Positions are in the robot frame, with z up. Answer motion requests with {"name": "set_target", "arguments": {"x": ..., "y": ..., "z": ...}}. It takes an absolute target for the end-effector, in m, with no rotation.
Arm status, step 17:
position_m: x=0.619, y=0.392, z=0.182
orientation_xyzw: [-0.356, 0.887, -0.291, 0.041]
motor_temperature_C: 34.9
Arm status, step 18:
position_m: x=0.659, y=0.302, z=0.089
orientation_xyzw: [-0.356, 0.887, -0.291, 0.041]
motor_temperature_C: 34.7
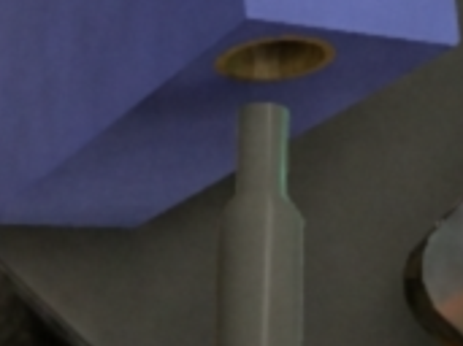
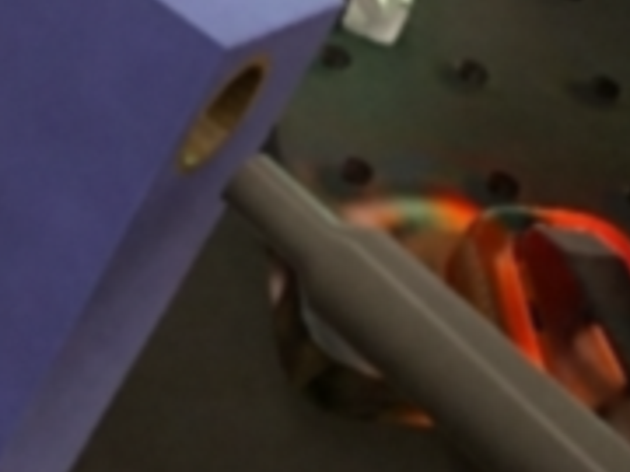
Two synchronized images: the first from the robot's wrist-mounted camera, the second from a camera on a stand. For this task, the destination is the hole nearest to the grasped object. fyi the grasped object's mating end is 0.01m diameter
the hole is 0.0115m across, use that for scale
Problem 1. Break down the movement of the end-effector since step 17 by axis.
x=0.040, y=-0.090, z=-0.093
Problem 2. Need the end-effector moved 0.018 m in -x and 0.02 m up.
{"name": "set_target", "arguments": {"x": 0.641, "y": 0.302, "z": 0.109}}
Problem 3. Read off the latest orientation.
[-0.356, 0.887, -0.291, 0.041]
